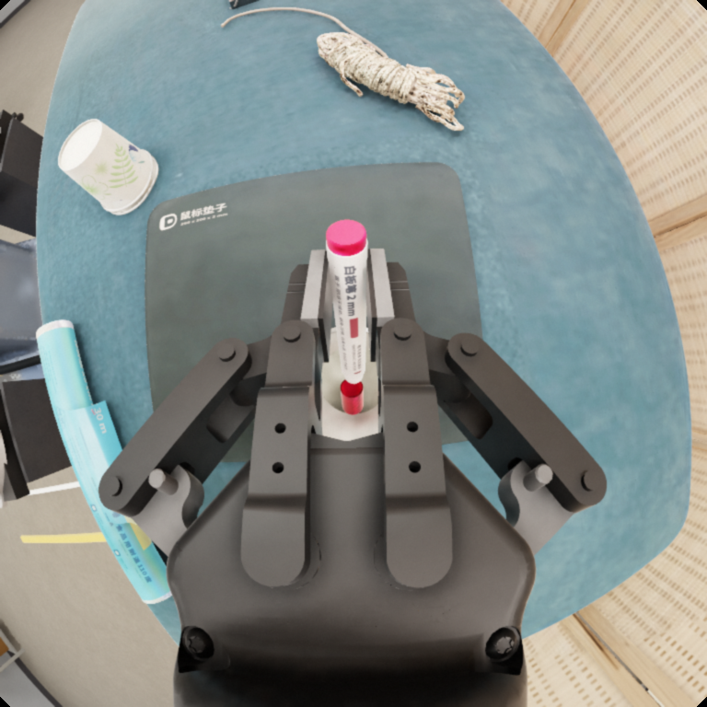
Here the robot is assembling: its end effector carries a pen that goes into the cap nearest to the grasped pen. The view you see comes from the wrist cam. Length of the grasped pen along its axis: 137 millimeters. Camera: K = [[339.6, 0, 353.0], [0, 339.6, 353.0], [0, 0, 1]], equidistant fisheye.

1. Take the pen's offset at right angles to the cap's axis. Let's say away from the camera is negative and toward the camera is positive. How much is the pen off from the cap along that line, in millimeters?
-1.6 mm

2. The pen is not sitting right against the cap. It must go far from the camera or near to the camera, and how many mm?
Near to the camera, by 1.6 mm.

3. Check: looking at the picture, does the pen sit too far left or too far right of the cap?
Too far right

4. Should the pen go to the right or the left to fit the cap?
It should go to the left.

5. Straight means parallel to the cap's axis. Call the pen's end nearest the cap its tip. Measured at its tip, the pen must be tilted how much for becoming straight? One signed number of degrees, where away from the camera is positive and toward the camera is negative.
-7°

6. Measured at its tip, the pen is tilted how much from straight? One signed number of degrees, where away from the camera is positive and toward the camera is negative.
+7°
